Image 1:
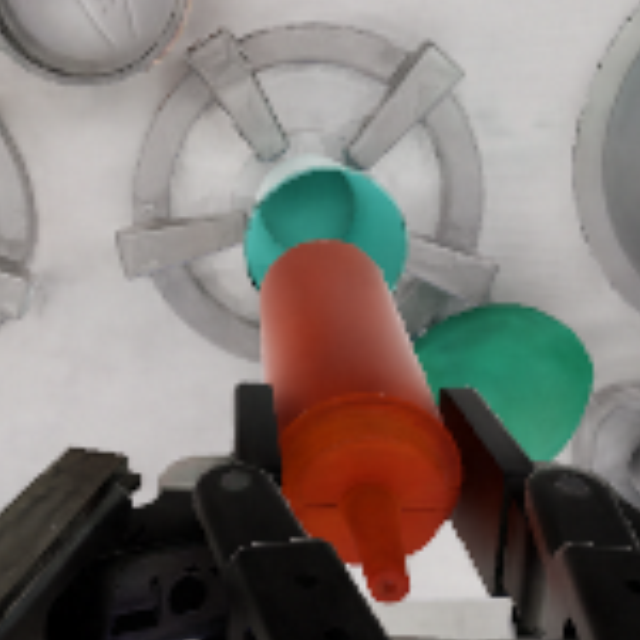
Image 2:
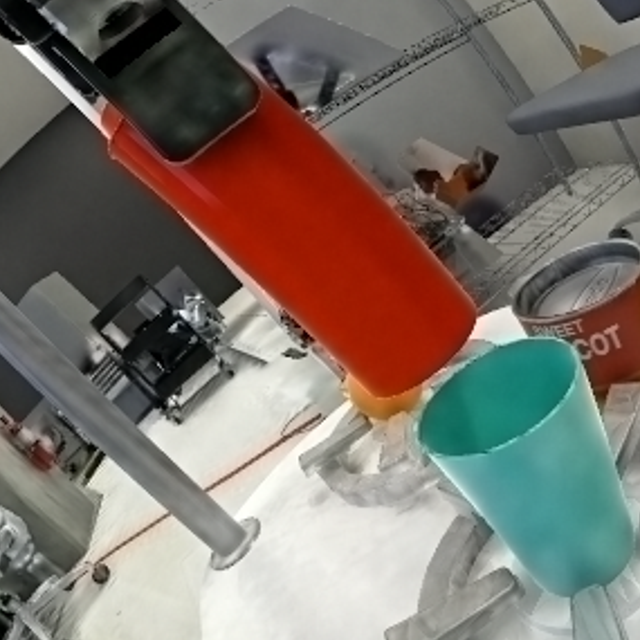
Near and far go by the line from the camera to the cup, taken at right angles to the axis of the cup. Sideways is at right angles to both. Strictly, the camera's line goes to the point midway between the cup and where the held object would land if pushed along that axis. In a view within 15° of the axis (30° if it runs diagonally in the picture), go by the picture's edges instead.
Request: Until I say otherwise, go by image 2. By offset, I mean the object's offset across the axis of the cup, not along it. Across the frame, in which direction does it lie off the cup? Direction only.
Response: left

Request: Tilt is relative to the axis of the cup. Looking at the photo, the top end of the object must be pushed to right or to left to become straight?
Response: right

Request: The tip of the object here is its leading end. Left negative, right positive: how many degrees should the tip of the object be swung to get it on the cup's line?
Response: -6°

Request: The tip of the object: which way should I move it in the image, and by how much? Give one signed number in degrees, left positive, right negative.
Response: 6°
